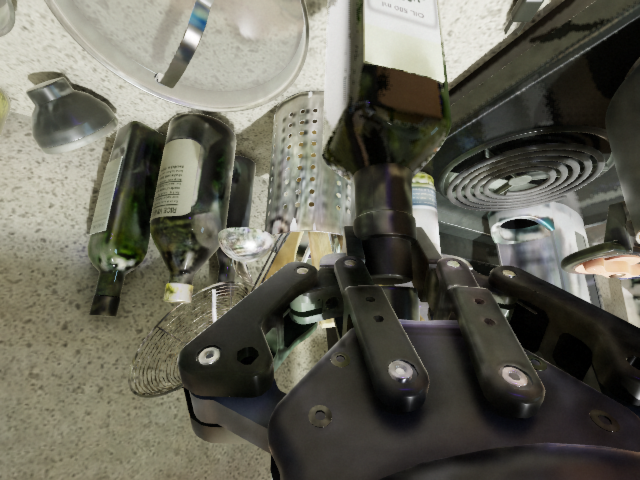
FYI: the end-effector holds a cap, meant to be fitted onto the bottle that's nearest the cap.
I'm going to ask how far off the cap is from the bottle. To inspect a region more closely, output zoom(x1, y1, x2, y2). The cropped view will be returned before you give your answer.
zoom(350, 230, 460, 340)
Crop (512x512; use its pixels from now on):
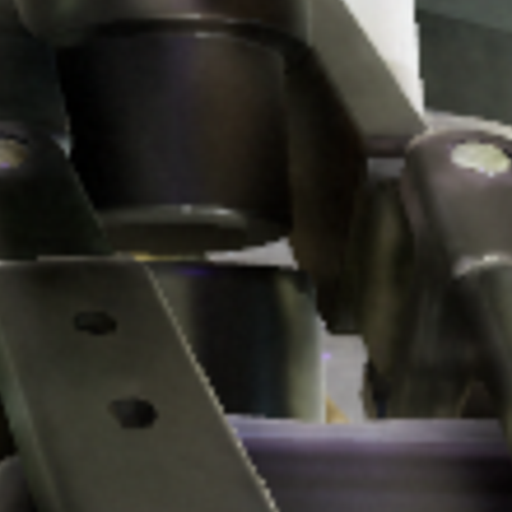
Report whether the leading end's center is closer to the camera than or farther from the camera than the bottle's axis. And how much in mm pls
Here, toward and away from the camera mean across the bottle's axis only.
Unclear from this view: somewhere between 4 mm closer and 7 mm farther. A closer look or another angle would help.
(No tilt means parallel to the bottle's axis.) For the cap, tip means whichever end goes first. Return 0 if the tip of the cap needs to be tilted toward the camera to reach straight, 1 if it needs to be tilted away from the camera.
1
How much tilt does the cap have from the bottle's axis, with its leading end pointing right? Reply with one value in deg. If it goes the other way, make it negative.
1
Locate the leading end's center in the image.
(165, 272)
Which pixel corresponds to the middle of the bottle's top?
(166, 235)
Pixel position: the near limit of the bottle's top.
(165, 211)
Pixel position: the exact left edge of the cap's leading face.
(20, 271)
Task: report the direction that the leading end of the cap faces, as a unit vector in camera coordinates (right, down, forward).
[0.02, -0.97, 0.23]
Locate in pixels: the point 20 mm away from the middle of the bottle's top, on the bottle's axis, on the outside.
(173, 441)
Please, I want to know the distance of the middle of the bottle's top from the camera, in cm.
15.6 cm
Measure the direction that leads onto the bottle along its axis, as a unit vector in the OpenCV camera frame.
[0.03, -0.95, 0.30]
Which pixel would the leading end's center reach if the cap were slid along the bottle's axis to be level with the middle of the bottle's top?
(164, 243)
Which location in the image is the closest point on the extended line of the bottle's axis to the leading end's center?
(167, 265)
